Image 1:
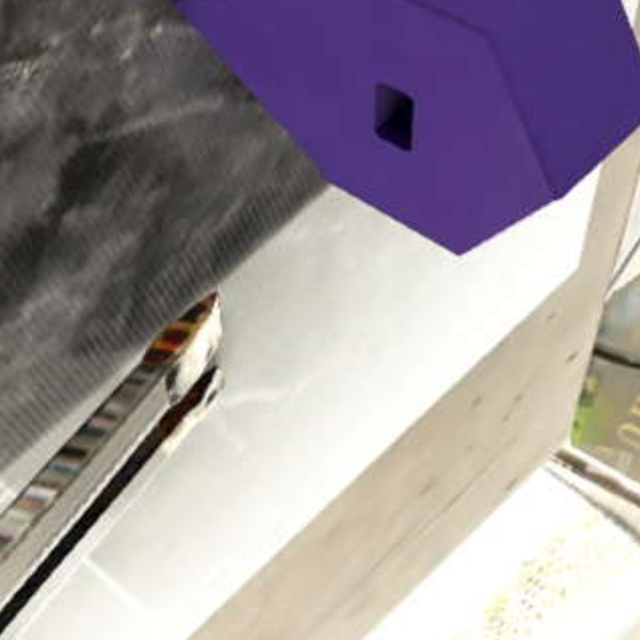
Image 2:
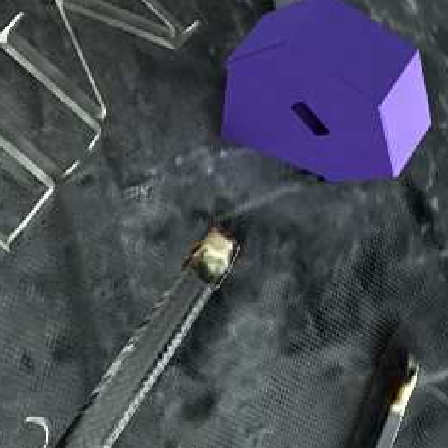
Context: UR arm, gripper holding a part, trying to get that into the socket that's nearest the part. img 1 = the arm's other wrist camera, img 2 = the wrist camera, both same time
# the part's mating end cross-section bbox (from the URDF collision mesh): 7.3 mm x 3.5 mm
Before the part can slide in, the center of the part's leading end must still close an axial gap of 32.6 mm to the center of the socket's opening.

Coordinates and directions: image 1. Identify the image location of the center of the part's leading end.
(218, 311)

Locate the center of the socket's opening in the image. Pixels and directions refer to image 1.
(393, 117)

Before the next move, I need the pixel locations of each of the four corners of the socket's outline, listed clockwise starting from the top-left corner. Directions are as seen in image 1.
(375, 79), (414, 98), (410, 154), (374, 134)

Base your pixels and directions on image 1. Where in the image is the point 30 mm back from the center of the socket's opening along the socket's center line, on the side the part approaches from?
(206, 283)

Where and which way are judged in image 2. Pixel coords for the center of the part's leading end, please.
(228, 234)

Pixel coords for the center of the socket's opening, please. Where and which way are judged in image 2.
(309, 119)

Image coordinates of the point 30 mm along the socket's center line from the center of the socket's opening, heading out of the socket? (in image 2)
(229, 229)

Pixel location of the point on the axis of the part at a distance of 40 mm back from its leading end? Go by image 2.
(106, 413)

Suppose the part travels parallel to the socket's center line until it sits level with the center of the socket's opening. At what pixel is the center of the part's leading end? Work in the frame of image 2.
(318, 111)

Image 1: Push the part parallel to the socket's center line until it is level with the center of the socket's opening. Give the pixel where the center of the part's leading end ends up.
(426, 124)

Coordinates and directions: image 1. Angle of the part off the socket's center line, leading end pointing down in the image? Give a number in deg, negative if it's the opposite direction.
-6.4

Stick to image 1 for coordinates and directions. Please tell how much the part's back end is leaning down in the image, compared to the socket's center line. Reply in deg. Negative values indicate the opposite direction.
6.4

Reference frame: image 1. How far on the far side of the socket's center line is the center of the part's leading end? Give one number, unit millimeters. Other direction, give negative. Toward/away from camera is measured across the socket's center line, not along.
-3.4

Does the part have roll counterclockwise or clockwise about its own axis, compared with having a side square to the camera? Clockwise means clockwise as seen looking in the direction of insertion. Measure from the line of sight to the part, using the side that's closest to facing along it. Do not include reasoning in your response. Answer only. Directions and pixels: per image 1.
counterclockwise

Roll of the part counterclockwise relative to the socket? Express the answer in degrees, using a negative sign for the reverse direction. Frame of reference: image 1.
3.3

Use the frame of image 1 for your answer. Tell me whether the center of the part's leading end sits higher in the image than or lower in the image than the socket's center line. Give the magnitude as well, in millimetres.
lower, 3.1 mm

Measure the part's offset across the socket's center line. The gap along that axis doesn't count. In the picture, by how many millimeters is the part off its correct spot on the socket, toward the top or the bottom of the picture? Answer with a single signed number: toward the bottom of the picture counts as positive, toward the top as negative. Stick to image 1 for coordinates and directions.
+3.1 mm

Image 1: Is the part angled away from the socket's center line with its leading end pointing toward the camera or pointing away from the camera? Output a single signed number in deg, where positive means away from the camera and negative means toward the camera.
6.0
